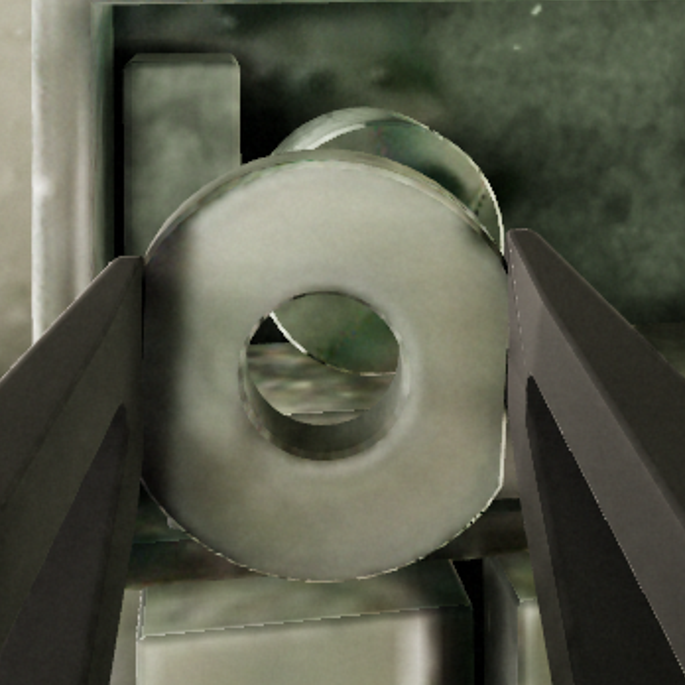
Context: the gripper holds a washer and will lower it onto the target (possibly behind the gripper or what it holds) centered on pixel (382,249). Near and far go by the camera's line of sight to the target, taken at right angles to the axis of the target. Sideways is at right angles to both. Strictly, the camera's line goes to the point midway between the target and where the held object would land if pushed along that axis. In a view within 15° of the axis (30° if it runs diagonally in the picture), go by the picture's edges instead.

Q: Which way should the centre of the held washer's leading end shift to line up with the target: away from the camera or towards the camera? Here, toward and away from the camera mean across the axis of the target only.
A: Away
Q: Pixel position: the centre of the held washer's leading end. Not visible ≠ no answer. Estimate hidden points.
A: x=323, y=348
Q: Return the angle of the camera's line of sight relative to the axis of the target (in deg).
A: 18°
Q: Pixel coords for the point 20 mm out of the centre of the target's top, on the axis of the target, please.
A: x=409, y=287
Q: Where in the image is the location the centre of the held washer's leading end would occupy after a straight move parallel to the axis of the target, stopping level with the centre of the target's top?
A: x=288, y=251
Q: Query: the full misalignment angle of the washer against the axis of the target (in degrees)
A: 8°
